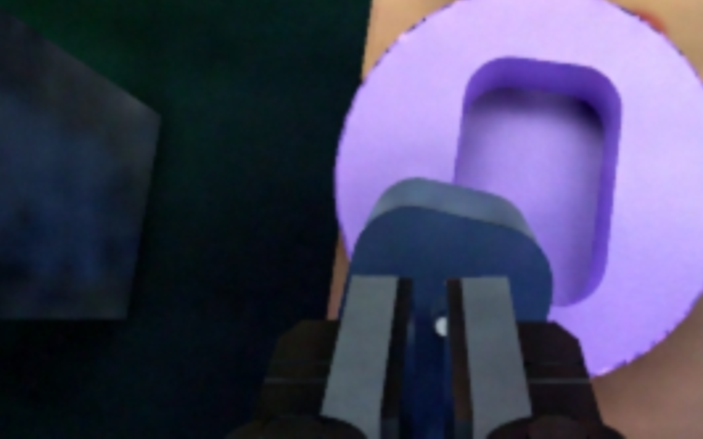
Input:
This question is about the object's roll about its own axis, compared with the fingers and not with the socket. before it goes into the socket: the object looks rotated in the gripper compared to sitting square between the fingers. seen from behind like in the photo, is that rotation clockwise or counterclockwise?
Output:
clockwise

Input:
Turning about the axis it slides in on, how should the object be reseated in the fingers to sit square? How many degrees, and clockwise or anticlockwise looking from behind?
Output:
12.7 degrees anticlockwise

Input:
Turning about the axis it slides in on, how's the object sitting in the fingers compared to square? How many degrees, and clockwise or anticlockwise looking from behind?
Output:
12.7 degrees clockwise

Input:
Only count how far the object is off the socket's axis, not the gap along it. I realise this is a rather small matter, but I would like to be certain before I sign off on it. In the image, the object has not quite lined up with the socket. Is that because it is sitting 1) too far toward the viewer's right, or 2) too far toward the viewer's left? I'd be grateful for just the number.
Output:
2

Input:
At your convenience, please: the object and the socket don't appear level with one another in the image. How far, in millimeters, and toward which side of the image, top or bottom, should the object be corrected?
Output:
Toward the top, 19 mm

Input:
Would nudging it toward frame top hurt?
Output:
No

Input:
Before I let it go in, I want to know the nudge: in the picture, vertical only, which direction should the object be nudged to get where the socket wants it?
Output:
Up

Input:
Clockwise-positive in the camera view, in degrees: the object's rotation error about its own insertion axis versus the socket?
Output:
5.8°

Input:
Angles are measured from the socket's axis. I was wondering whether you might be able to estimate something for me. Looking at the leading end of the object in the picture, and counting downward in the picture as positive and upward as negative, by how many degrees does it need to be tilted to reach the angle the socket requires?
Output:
+9.8°
